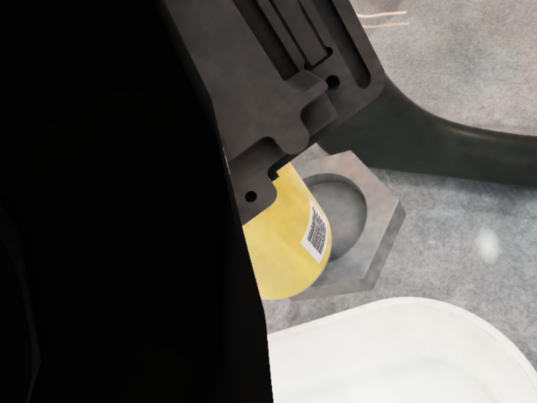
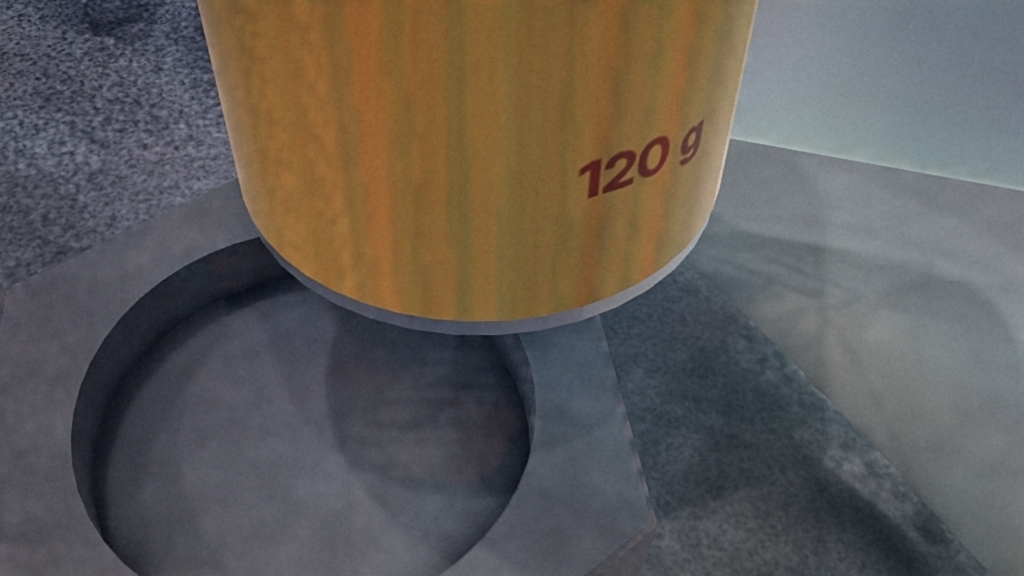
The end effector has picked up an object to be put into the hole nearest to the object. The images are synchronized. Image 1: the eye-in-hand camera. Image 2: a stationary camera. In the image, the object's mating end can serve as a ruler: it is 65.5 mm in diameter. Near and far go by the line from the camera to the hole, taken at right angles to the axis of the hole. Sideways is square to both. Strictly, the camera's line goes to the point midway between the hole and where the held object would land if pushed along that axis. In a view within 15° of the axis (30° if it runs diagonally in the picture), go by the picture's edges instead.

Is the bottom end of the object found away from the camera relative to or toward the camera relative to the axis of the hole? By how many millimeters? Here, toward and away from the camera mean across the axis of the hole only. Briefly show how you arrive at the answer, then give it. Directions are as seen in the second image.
The second image: bottom at [481, 159], hole at [309, 398]
The first image: bottom at [277, 244], hole at [316, 217]
Let g be the gap along the axis, d the offset away from the second image's camera, and s the offset to the right in the second image
s ≈ 26.0 mm
In the second image it looks 28.3 mm out along the axis: 0.55 g + 0.83 d - 0.13 s = 28.3
In the first image it looks 1.9 mm out along the axis: 0.56 g - 0.83 d + 0.07 s = 1.9
Solving: g = 28.6 mm, d = 19.2 mm
=> 19.2 mm away

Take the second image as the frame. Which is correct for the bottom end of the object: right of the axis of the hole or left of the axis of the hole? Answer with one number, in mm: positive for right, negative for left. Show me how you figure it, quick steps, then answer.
Bottom at [481, 159], hole at [309, 398]
Gap along the axis ≈ 28.6 mm
Pushed straight in, it lands at [475, 287]
Its miss has a component of 170.1 px right
Scale that way ≈ 6.53 px/mm
Offset = 170.1 / 6.53 = 26.0 mm
=> +26.0

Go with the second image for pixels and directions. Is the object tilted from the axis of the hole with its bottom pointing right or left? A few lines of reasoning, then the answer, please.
Bottom at [481, 159]
20 mm back along its center line: [480, 35]
If it were straight, that would be at [487, 43]
The difference has a component of 5.8 px left
At about 7.96 px/mm, that's 5.8 / 7.96 = 0.7 mm
Its top leans asin(0.7 / 20) = 2° that way, so its bottom points right
=> Right

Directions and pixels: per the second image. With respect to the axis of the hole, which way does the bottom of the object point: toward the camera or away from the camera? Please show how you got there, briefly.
Bottom at [481, 159]
20 mm back along its center line: [480, 35]
If it were straight, that would be at [487, 43]
The difference has a component of 9.4 px away from the camera
At about 5.11 px/mm, that's 9.4 / 5.11 = 1.8 mm
Its top leans asin(1.8 / 20) = 5° that way, so its bottom points toward the camera
=> Toward
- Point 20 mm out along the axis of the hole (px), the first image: [304, 203]
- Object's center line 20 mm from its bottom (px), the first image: [264, 232]
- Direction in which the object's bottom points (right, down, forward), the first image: [0.37, 0.42, 0.83]
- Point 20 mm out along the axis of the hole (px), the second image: [295, 317]
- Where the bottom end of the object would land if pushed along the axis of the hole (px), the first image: [296, 262]

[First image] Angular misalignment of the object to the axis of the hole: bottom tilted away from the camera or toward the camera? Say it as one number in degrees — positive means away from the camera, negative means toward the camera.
+6

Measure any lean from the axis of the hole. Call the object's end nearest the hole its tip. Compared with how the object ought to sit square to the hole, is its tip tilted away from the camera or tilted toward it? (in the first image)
Away from the camera
